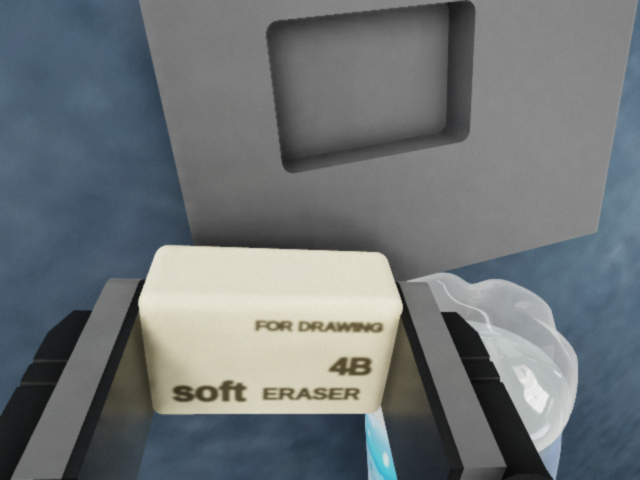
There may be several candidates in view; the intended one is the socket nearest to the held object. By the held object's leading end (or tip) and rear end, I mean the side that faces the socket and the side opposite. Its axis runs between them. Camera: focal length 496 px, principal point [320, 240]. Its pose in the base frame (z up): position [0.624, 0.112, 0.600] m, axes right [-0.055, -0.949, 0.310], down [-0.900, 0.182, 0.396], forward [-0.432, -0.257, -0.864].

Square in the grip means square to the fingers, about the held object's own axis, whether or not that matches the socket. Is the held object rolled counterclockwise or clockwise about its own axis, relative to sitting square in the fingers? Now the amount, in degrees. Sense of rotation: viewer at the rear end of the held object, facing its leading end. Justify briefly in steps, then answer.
Across its leading end, its midline runs from [162, 300] to [376, 304]
Square in the fingers, that would run from [163, 302] to [376, 302]
So it's rolled about 1° clockwise
So: clockwise, 1°
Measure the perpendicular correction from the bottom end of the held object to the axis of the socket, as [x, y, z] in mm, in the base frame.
[34.6, -27.5, 0.0]
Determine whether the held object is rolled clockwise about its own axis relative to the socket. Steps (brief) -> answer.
Across its leading end, its midline runs from [162, 300] to [376, 304]
Matched to the socket, that would run from [165, 313] to [377, 291]
So it's rolled about 9° clockwise
So: yes
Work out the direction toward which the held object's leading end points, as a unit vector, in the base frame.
[0.12, -0.24, -0.96]
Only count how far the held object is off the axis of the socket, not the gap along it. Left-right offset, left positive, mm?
25.4 mm
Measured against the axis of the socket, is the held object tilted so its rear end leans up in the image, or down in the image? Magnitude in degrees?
down, 7°
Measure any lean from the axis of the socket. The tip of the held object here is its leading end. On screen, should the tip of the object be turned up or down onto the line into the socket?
down
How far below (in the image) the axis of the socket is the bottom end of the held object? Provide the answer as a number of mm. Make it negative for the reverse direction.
36.1
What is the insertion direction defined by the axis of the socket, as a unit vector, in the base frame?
[0.00, 0.00, -1.00]
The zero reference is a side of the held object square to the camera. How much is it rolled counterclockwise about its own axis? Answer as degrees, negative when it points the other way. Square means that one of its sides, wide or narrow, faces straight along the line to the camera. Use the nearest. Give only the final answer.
-2
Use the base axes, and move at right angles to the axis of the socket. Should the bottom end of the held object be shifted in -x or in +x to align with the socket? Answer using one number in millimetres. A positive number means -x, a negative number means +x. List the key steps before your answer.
Move right ≈ 25.4 mm, along [-0.06, -1.00, 0.00]
Move down in the image ≈ -36.1 mm, along [-1.00, 0.06, 0.00]
x: 25.4 × -0.06 + -36.1 × -1.0 = 34.6 mm
So: -34.6
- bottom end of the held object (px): [272, 302]
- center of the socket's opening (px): [378, 88]
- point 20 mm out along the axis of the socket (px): [430, 104]
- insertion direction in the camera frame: [-0.31, -0.40, 0.86]
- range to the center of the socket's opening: 10.1 cm
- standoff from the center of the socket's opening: 12.4 mm
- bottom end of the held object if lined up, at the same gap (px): [408, 97]
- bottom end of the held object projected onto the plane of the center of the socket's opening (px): [258, 272]
